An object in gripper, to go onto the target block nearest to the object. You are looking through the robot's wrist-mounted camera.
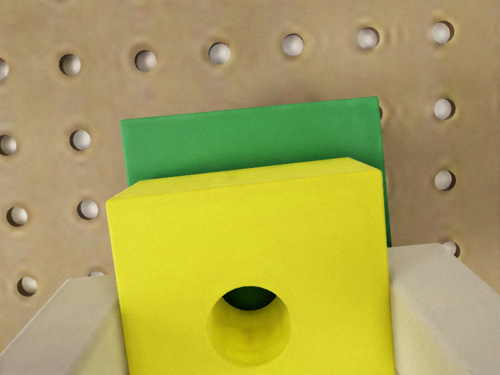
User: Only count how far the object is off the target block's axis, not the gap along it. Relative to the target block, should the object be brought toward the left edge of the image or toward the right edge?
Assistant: It should be brought toward the right edge.

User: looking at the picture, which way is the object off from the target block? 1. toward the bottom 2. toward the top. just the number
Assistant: 1

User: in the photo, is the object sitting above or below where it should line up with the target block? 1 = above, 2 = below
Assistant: 2

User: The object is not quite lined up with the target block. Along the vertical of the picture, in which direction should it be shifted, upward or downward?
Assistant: Upward
